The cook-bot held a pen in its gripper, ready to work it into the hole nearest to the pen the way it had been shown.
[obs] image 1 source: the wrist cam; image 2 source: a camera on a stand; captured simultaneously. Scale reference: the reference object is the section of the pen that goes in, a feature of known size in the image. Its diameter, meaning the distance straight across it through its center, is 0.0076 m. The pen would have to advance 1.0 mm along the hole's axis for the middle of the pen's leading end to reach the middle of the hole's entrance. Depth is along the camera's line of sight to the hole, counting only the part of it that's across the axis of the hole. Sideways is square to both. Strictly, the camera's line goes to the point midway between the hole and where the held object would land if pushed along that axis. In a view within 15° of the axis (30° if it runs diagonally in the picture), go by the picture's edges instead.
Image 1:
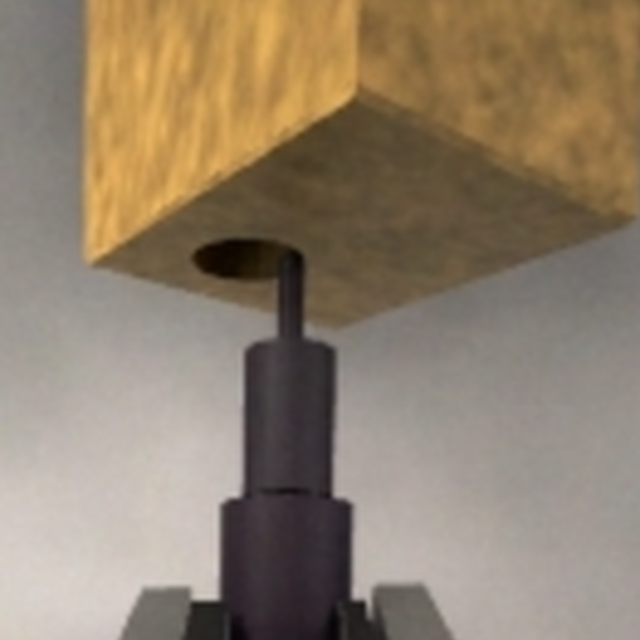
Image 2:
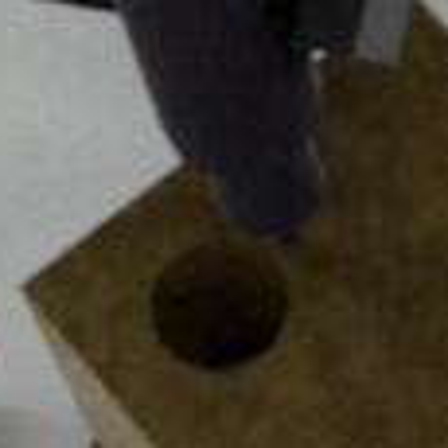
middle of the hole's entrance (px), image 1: (248, 261)
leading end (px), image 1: (292, 249)
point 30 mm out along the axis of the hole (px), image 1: (241, 607)
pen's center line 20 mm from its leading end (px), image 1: (287, 497)
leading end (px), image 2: (287, 239)
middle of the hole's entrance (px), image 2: (219, 304)
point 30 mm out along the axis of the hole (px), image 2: (140, 120)
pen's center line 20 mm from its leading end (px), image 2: (242, 108)
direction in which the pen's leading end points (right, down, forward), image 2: [0.14, 0.42, 0.90]
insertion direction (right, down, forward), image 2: [0.16, 0.39, 0.91]
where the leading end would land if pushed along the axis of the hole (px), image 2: (290, 245)
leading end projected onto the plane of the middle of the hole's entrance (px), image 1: (292, 237)
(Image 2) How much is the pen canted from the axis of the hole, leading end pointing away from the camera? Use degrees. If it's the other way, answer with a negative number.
-1
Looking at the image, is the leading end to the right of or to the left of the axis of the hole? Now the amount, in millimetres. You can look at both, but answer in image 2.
6.1 mm right
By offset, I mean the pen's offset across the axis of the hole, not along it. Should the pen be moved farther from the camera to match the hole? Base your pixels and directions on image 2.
No
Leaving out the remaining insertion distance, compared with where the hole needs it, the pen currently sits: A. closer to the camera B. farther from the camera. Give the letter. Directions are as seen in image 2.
B
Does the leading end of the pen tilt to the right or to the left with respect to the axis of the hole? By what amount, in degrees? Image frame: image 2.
1° left
